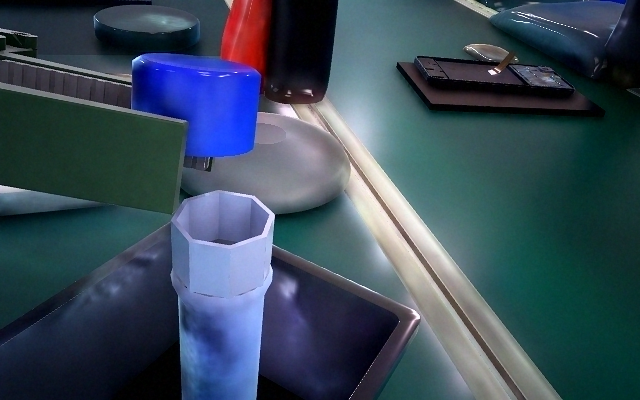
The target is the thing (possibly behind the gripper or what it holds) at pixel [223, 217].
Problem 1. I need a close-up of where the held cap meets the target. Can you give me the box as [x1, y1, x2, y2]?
[30, 60, 350, 380]
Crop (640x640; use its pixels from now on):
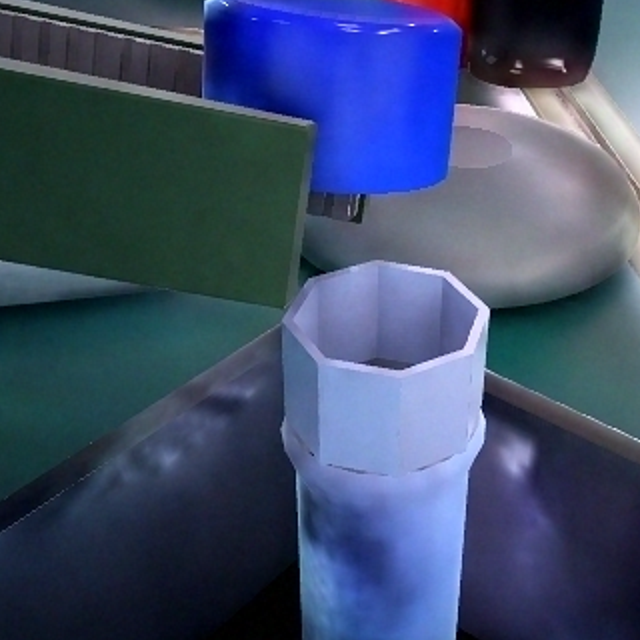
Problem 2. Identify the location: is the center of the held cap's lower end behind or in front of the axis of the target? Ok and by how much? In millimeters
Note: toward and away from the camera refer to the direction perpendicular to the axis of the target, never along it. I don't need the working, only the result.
behind, 14.8 mm
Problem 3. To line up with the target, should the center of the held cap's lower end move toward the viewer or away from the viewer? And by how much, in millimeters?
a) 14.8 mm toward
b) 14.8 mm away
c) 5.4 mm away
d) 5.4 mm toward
a
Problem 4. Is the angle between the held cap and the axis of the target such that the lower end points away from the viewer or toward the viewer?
toward
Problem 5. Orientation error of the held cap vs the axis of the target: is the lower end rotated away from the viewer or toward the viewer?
toward
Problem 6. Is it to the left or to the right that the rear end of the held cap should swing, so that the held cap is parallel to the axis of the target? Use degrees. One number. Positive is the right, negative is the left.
-4
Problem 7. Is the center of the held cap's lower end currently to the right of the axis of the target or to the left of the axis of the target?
left
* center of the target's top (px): (387, 314)
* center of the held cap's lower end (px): (327, 159)
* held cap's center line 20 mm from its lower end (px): (337, 16)
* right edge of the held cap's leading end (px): (448, 170)
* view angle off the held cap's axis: 76°
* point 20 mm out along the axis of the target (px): (390, 189)
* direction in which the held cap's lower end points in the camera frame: [-0.14, 0.93, 0.33]
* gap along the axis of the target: 16.6 mm
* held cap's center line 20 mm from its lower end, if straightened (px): (326, 23)
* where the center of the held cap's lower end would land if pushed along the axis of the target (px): (329, 258)
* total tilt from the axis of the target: 13°
